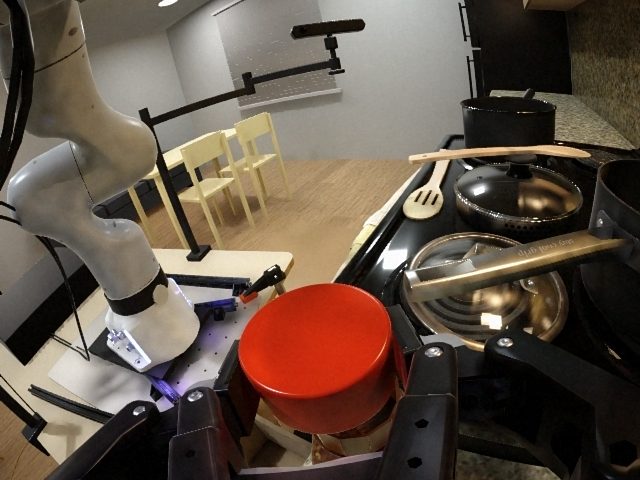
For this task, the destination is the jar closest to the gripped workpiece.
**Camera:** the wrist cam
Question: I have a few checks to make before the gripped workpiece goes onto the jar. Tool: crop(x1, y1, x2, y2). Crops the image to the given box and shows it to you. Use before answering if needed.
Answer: crop(220, 210, 490, 480)
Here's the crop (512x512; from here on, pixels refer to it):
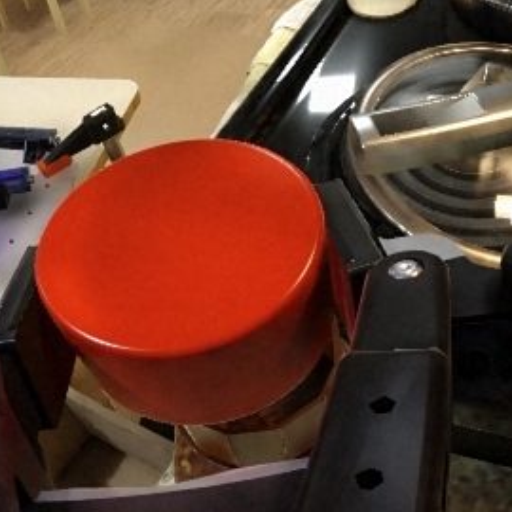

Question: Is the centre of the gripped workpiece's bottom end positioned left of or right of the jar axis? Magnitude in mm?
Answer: left, 7 mm

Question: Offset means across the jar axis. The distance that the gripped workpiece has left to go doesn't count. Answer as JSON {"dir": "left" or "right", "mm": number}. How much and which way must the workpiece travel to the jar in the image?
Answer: {"dir": "right", "mm": 7}

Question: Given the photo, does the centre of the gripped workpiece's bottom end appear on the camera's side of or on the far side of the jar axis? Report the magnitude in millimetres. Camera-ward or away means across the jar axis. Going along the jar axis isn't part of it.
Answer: camera's side, 6 mm

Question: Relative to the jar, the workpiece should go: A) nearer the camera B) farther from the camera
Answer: B

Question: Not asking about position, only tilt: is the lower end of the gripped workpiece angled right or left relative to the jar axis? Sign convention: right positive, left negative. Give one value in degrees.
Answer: 1
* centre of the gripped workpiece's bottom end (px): [204, 315]
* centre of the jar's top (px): [248, 350]
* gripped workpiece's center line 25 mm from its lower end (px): [177, 242]
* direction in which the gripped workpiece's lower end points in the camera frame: [0.22, 0.83, 0.51]
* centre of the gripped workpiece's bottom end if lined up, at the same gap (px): [229, 284]
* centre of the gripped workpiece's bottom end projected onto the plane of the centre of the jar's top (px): [227, 378]
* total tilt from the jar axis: 1°
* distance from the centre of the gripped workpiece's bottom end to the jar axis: 10 mm
